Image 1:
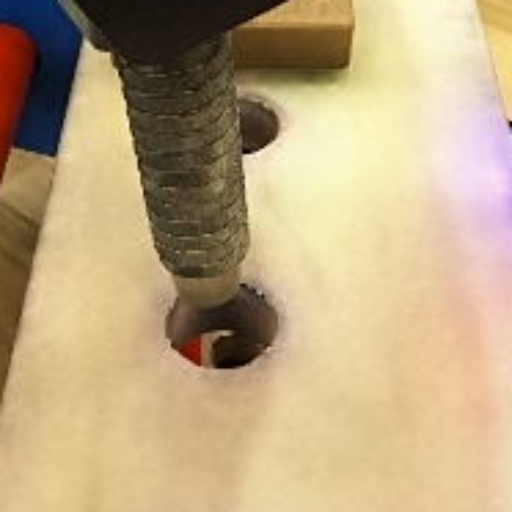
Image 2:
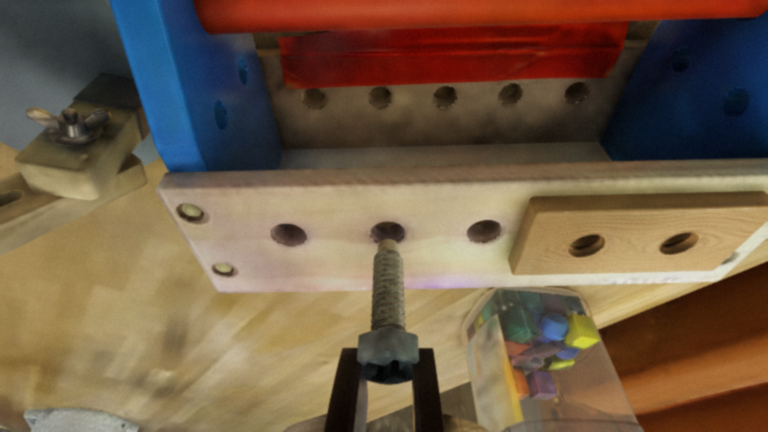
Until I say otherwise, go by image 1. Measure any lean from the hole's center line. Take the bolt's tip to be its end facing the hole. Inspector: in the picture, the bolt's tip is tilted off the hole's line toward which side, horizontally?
Right
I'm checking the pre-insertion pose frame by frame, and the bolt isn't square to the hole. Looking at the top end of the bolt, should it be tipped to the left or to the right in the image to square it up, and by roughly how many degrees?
To the right, about 4°
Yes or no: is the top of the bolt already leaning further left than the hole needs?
yes
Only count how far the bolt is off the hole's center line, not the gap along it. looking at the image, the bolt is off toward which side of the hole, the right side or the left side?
the left side
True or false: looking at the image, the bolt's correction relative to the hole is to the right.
True
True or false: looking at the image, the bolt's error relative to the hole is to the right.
False
